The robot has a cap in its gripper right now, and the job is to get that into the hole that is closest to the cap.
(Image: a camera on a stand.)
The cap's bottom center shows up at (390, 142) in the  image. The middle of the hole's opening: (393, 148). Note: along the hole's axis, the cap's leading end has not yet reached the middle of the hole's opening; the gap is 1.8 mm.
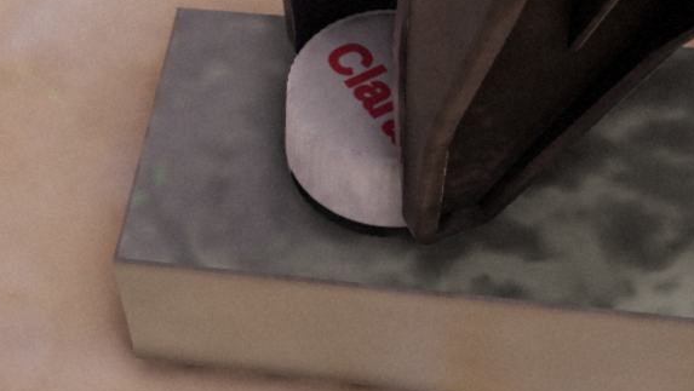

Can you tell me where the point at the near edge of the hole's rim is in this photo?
(396, 237)

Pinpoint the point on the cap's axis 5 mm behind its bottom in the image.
(392, 120)

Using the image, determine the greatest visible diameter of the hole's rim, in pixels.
214

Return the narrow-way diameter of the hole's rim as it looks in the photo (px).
171

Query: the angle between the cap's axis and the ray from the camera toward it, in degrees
39

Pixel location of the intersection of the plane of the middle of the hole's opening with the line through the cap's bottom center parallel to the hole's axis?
(390, 149)

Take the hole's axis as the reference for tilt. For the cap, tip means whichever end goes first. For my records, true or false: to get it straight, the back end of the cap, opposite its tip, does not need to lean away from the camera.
True

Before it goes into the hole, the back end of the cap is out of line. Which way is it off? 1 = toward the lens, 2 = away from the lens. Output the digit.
2

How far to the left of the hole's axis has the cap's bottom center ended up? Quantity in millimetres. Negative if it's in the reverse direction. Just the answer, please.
0.4

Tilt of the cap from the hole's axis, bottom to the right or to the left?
Left

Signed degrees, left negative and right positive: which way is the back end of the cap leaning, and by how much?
+4°
